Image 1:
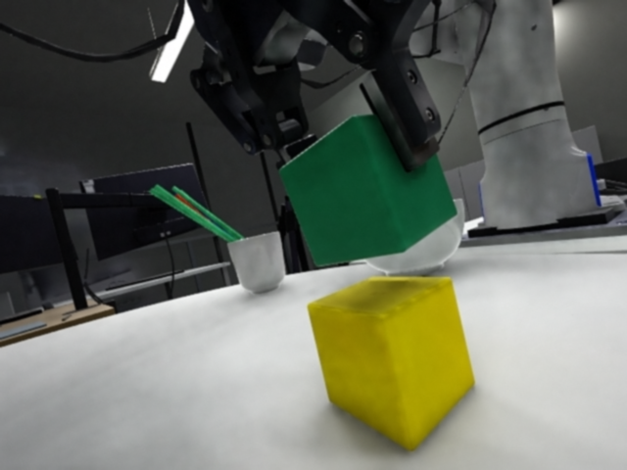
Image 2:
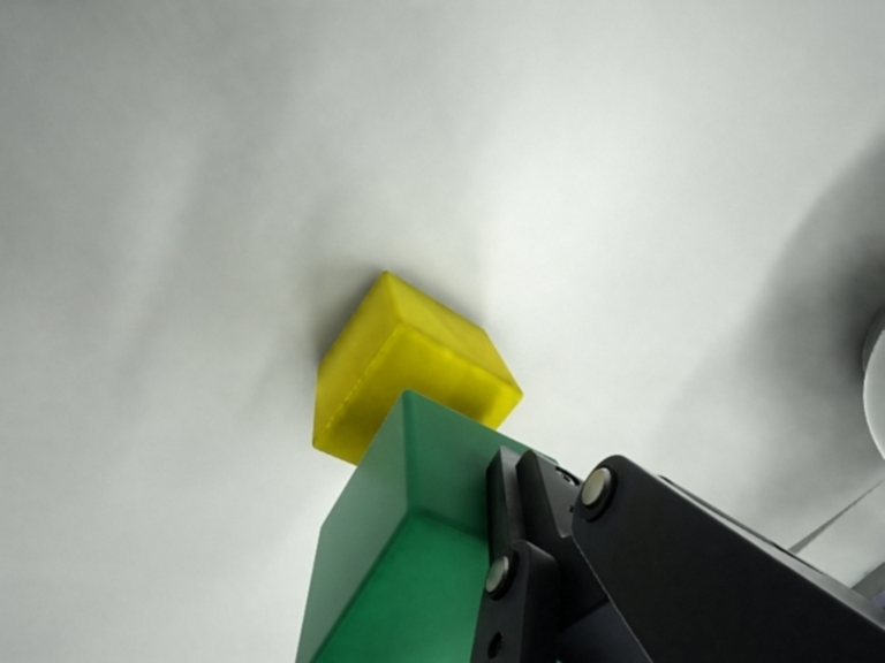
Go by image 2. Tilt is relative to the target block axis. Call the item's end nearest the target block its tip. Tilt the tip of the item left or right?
Left
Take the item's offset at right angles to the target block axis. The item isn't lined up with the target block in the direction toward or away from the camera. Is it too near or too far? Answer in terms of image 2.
Too far
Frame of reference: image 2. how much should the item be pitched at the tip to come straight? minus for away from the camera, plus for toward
+8°
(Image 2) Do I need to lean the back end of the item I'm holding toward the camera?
No.
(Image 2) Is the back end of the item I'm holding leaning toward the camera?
Yes.
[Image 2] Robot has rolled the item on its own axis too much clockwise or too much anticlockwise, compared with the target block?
anticlockwise
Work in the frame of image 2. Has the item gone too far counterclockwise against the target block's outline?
Yes
